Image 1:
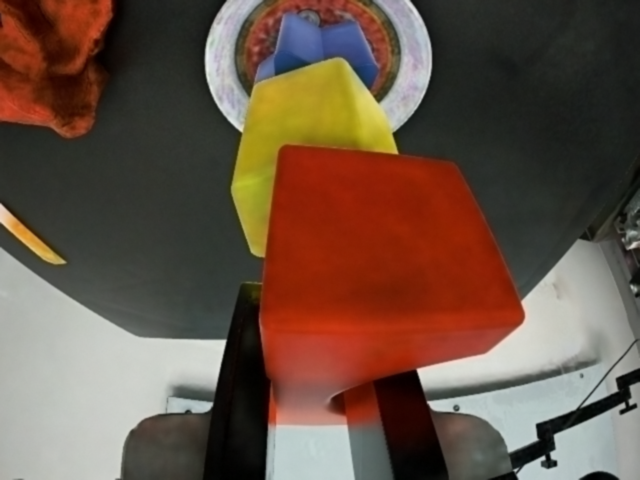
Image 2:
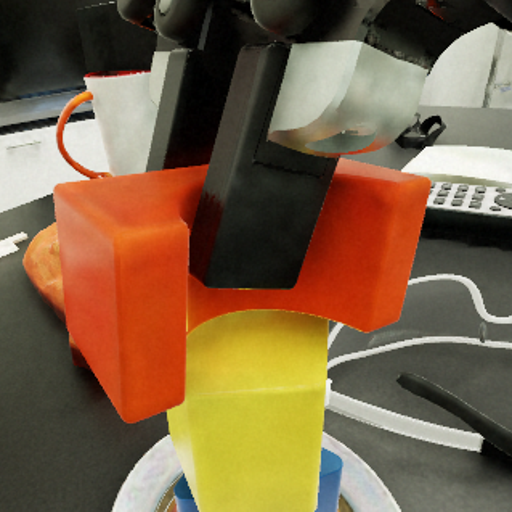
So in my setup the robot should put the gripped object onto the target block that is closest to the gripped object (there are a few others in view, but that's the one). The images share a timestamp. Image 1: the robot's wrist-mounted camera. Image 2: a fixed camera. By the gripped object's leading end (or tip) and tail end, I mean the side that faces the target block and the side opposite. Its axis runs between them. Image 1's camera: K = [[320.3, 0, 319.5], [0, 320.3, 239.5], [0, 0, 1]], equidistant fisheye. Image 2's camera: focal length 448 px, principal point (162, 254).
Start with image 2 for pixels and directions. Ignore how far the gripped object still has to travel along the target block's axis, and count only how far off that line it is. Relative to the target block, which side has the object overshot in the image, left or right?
Left
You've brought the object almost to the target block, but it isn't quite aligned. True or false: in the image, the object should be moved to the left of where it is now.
False
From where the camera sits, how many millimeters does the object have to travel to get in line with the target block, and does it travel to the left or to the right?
1.6 mm, to the right
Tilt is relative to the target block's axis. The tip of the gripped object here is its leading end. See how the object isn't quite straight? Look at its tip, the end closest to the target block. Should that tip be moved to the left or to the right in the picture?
Right
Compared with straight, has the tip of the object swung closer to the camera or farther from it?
closer
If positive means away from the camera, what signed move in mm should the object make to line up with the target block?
+7.1 mm
